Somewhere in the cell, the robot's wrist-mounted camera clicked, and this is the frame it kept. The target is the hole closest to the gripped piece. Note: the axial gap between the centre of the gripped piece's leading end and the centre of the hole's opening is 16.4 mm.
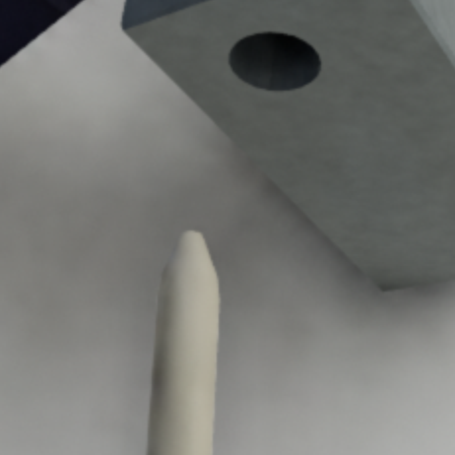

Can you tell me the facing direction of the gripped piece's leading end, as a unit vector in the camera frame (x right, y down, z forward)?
[0.06, -0.97, 0.24]
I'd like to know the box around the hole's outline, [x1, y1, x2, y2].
[228, 32, 321, 91]
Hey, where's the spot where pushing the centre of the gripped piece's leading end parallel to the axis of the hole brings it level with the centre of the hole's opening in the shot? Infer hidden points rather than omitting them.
[214, 84]
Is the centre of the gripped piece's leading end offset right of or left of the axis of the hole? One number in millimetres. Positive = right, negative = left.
-5.2
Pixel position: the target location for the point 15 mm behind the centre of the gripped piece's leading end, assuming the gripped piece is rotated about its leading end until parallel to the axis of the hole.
[168, 387]
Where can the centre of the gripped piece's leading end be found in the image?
[191, 235]
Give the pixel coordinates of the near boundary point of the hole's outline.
[280, 32]
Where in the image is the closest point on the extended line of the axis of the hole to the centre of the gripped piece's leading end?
[253, 218]
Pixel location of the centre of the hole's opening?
[274, 62]
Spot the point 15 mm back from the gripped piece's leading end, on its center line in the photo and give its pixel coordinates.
[182, 395]
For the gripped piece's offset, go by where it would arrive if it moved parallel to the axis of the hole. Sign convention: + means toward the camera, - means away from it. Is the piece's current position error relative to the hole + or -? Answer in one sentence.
The error is -.
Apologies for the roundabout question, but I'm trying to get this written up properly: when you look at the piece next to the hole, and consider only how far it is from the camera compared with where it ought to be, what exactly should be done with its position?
Move it closer to the camera
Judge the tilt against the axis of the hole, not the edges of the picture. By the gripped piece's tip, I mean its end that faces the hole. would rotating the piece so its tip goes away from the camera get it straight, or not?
yes
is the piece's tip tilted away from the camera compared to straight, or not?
no
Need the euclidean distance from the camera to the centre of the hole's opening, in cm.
11.1 cm
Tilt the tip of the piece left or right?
Right
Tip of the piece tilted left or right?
Left
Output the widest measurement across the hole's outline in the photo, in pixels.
93 px
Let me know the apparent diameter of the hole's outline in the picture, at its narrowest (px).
58 px
